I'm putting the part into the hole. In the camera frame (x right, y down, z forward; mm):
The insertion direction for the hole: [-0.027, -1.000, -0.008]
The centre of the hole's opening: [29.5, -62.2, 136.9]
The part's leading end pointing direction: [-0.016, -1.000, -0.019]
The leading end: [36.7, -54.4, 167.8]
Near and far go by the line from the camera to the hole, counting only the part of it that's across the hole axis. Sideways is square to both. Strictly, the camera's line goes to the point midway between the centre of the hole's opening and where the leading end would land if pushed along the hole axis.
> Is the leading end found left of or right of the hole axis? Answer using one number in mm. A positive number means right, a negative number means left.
0.0
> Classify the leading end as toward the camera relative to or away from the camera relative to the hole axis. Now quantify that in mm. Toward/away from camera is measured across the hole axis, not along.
away, 31.7 mm
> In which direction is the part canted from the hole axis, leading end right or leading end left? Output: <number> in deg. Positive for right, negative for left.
+0.8
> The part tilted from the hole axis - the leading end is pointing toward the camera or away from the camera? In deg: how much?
toward, 0.5 degrees
